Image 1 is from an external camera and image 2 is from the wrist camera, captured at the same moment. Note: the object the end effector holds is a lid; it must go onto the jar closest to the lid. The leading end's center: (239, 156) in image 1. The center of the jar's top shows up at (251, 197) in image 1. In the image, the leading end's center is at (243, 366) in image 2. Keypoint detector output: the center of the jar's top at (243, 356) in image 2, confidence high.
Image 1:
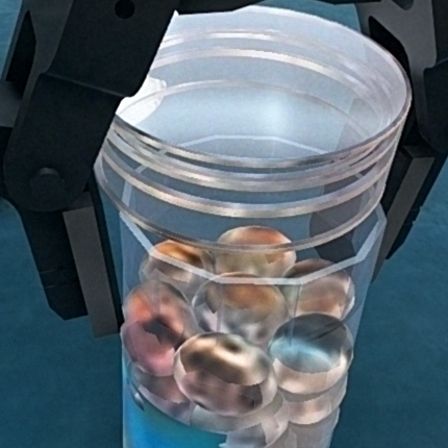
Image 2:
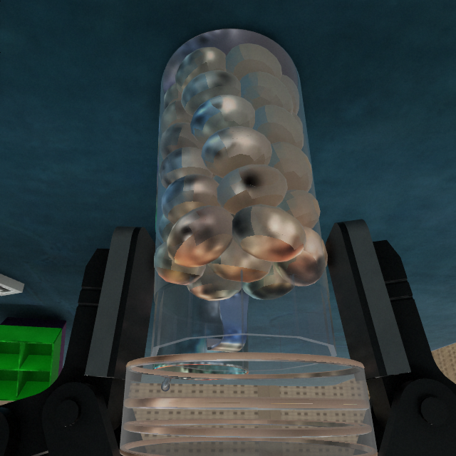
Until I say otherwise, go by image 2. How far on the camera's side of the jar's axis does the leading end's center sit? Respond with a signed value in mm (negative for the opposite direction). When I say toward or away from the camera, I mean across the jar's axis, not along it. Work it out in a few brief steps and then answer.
Image 2: leading end at (243, 366), jar at (243, 356)
Image 1: leading end at (239, 156), jar at (251, 197)
Let g be the gap along the axis, d the offset away from image 2's camera, and s the offset to the right in image 2
s ≈ 0.1 mm
In image 2 it looks 2.2 mm out along the axis: 0.98 g + 0.19 d = 2.2
In image 1 it looks 7.7 mm out along the axis: 0.83 g - 0.52 d + 0.2 s = 7.7
Solving: g = 3.9 mm, d = -8.5 mm
=> 8.5
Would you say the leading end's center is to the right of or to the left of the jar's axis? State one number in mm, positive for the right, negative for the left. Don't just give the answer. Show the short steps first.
Leading end at (243, 366), jar at (243, 356)
Gap along the axis ≈ 3.9 mm
Pushed straight on, it lands at (243, 349)
Its miss has a component of 0.4 px to the right
Scale that way ≈ 3.93 px/mm
Offset = 0.4 / 3.93 = 0.1 mm
=> 0.1
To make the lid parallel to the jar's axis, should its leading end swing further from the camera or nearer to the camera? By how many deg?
5 degrees further
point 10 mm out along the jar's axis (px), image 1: (256, 150)
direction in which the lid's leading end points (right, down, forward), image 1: [-0.04, 0.71, 0.70]
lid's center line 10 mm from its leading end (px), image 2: (244, 412)
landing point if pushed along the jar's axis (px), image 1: (238, 173)
